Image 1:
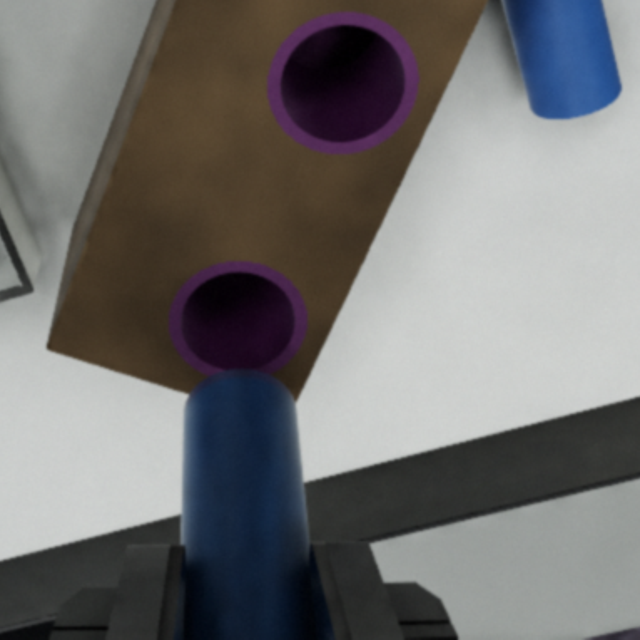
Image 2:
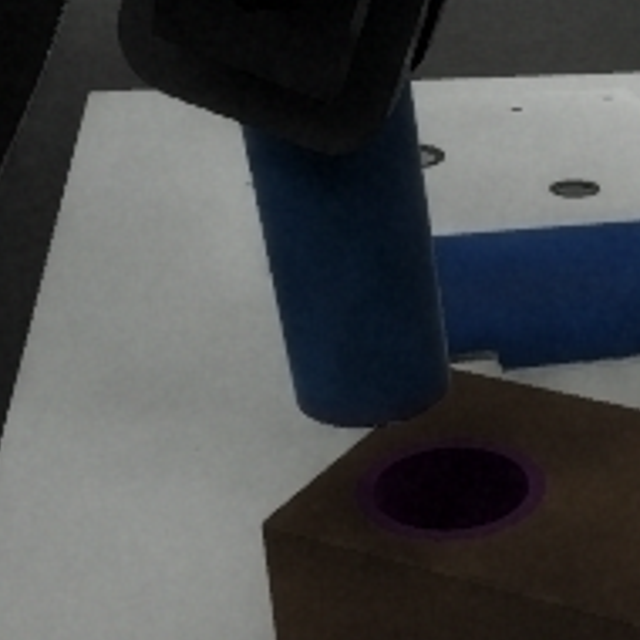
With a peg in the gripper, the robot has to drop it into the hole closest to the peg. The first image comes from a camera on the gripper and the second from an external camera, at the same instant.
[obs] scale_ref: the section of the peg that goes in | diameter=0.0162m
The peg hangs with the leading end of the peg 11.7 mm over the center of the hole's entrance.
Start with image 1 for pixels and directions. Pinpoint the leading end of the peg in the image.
(239, 411)
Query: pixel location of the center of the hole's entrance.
(237, 322)
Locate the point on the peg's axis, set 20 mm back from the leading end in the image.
(244, 513)
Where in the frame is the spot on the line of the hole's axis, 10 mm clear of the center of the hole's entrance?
(238, 360)
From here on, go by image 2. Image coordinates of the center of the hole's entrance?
(451, 486)
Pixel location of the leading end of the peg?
(375, 391)
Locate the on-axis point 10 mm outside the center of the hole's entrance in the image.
(448, 407)
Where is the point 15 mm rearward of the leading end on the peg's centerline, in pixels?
(354, 261)
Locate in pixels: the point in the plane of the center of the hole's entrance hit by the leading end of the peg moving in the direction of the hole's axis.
(382, 485)
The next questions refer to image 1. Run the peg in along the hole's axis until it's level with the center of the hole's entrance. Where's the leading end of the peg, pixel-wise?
(238, 365)
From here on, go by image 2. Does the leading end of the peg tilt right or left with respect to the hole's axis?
right
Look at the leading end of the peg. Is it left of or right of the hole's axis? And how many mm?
7.4 mm left
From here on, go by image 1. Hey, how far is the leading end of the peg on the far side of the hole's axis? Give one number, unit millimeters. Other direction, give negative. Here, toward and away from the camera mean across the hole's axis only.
7.5
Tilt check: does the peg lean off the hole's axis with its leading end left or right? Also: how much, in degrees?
1 degree left
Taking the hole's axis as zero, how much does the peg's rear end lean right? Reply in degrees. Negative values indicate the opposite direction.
1
